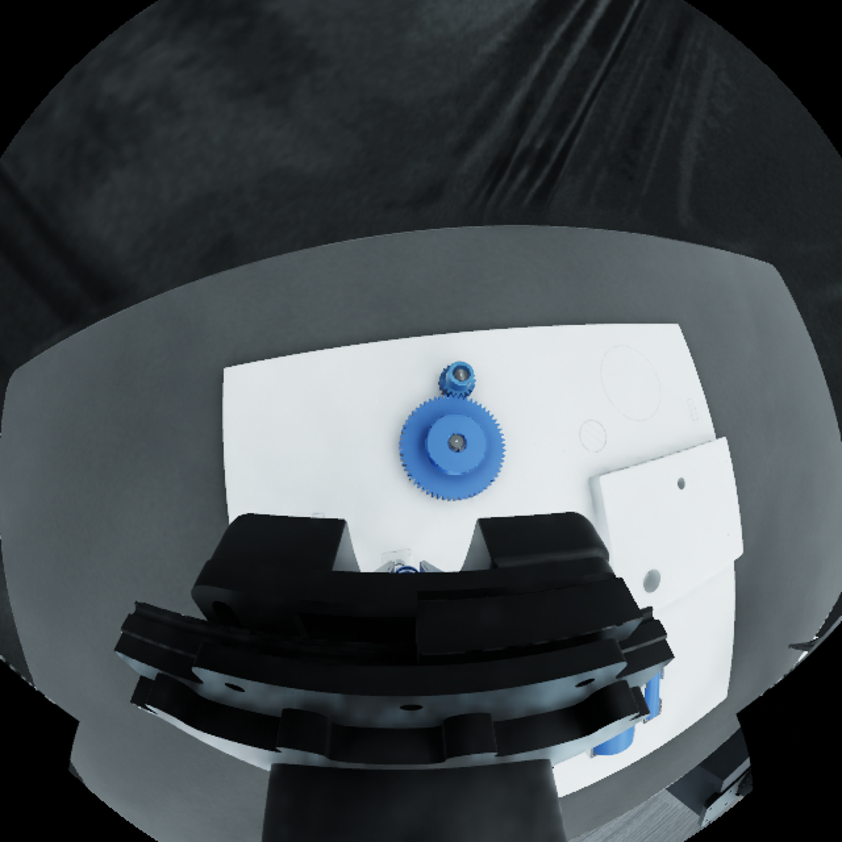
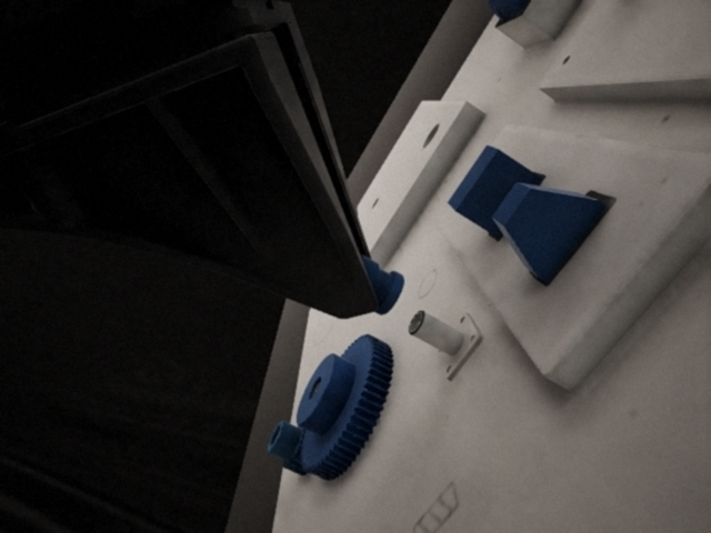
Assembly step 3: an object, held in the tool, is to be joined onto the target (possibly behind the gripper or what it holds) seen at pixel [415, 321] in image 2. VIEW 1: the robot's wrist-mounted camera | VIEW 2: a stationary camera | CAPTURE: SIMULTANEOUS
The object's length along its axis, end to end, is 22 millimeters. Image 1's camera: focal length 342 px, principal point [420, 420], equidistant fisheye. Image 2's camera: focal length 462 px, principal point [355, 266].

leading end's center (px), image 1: [407, 578]
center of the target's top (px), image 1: [399, 571]
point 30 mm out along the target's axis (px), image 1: [400, 583]
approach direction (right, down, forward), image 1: [-0.07, 0.25, 0.97]
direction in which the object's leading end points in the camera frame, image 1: [-0.05, 0.25, 0.97]
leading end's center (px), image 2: [392, 295]
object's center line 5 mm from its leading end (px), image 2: [378, 287]
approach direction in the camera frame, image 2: [0.86, 0.48, 0.19]
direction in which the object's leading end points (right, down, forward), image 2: [0.86, 0.47, 0.21]
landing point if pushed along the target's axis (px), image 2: [419, 310]
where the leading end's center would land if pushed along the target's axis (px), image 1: [406, 575]
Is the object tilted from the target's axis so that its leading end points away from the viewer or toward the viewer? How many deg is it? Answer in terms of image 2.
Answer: 1° away
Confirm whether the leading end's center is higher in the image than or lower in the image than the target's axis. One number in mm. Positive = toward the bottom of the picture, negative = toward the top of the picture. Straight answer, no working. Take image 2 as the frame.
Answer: -3.7
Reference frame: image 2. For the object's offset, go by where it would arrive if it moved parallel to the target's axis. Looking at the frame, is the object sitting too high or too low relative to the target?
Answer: Too high
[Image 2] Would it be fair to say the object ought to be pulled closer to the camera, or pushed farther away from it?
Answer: pulled
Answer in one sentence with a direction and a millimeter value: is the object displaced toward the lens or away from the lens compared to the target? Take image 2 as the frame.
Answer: It is displaced 2.3 mm away from the lens.
